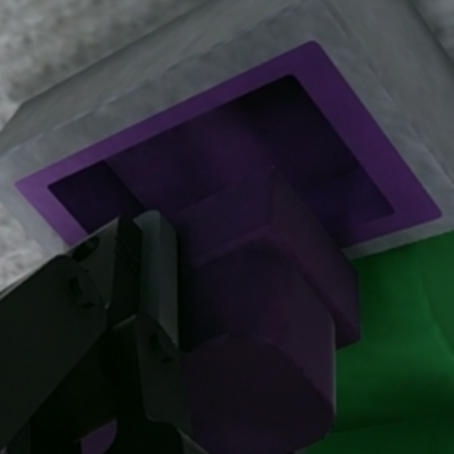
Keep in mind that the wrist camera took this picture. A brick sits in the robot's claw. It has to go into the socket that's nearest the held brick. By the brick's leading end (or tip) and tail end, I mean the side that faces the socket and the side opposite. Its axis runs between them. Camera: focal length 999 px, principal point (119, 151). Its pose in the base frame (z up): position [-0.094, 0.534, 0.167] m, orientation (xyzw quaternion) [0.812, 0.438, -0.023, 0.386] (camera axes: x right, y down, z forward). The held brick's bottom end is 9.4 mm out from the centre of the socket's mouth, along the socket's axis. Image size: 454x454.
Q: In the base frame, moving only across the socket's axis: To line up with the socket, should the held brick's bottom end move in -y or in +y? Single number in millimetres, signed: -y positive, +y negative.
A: -10.9
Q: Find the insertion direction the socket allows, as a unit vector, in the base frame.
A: [0.00, 0.00, -1.00]
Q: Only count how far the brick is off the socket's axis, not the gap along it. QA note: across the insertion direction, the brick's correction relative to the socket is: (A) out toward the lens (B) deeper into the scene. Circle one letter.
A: A
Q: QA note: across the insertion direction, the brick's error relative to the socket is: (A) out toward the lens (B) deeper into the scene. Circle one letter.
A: B
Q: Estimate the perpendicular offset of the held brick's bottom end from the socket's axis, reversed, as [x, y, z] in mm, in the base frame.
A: [-11.4, 10.9, 0.0]
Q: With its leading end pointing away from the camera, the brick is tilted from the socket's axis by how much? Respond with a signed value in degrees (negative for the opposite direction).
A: 10
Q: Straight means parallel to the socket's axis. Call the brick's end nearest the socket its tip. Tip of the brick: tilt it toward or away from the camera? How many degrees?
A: Toward, 10°
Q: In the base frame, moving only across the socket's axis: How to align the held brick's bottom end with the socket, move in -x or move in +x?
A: -x
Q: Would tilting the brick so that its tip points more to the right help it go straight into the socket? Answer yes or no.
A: yes
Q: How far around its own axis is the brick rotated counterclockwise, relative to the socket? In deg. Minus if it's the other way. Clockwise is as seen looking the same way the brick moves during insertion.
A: -2
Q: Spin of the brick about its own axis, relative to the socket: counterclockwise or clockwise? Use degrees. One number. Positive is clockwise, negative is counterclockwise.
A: 2
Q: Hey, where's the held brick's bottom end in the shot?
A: (185, 283)
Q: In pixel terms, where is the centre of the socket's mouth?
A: (207, 198)
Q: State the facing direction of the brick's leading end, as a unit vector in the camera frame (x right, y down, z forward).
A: [0.17, -0.55, 0.82]
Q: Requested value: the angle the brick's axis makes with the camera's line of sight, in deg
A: 42
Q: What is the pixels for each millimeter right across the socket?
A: 5.0
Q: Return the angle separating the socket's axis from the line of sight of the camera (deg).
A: 45
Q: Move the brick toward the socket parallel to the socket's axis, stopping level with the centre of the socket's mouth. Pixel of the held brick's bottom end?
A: (200, 252)
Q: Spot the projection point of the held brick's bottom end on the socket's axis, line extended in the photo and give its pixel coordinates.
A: (191, 229)
